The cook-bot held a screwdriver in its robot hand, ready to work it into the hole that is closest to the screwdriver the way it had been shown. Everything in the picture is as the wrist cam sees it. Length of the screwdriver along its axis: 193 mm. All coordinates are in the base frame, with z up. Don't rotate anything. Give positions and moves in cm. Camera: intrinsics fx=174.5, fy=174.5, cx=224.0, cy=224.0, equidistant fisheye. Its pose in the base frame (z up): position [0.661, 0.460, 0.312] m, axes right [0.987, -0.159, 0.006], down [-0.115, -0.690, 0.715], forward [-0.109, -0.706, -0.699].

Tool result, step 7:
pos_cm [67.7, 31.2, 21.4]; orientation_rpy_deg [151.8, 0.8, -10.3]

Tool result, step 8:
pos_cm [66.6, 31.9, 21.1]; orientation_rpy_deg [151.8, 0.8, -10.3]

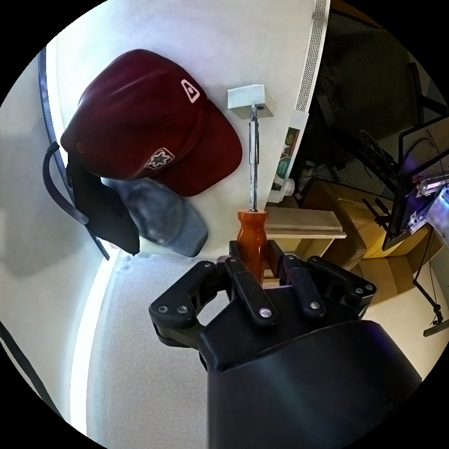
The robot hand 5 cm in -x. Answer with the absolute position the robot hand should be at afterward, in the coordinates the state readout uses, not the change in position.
[61.6, 31.9, 21.1]
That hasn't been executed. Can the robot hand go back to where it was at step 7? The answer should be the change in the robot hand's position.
[1.1, -0.7, 0.3]
